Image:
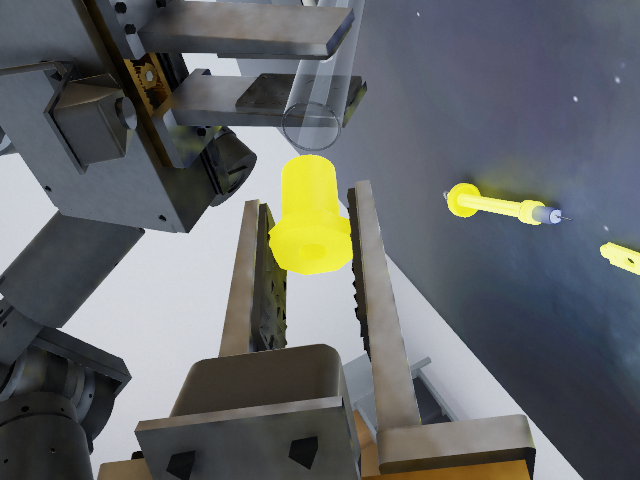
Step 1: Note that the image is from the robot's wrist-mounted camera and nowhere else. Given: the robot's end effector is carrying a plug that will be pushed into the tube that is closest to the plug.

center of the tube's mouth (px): (310, 127)
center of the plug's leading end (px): (308, 172)
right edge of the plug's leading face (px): (334, 174)
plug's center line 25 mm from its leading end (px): (312, 241)
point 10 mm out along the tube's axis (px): (306, 147)
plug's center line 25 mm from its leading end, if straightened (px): (294, 231)
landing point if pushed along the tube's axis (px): (316, 136)

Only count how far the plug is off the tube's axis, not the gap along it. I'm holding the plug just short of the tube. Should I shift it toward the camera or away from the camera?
I should shift it toward the camera.

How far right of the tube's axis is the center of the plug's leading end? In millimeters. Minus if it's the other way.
2.4

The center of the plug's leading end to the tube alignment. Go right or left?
left

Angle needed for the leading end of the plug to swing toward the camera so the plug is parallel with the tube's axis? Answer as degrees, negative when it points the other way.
-7.5

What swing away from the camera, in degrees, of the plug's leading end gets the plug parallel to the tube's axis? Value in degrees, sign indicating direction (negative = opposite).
7.5

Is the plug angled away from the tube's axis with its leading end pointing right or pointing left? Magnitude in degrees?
left, 12.6°

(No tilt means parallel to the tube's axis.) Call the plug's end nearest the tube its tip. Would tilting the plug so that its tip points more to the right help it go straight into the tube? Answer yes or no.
yes
